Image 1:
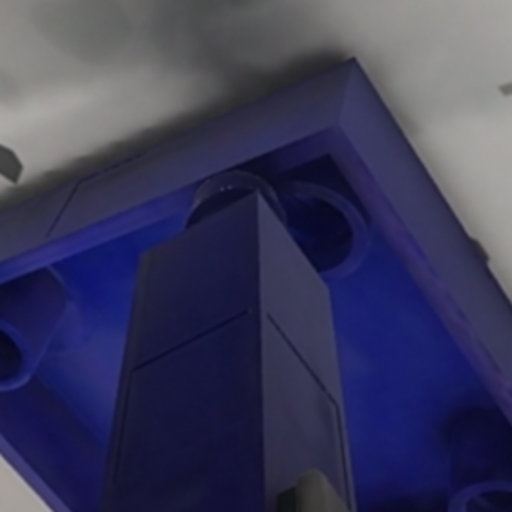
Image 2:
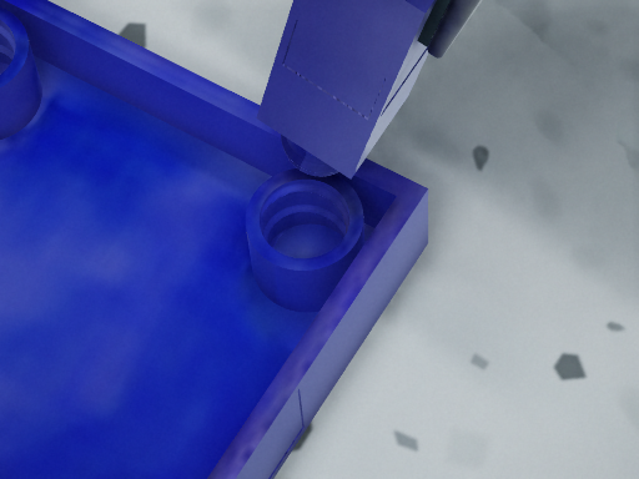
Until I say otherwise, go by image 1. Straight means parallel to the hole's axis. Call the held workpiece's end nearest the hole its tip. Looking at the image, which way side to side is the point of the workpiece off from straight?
Left
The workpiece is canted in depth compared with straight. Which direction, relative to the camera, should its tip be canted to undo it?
Toward the camera
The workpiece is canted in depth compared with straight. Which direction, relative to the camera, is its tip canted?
Away from the camera
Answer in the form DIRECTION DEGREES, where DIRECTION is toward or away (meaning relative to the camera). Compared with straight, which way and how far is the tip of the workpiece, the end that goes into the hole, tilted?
away 9
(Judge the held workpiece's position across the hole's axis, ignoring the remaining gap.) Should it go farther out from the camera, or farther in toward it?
Farther out from the camera, 8.6 mm.
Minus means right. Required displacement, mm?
-18.0 mm
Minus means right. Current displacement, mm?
18.0 mm
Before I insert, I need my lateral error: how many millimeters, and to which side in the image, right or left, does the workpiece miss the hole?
18.0 mm, left
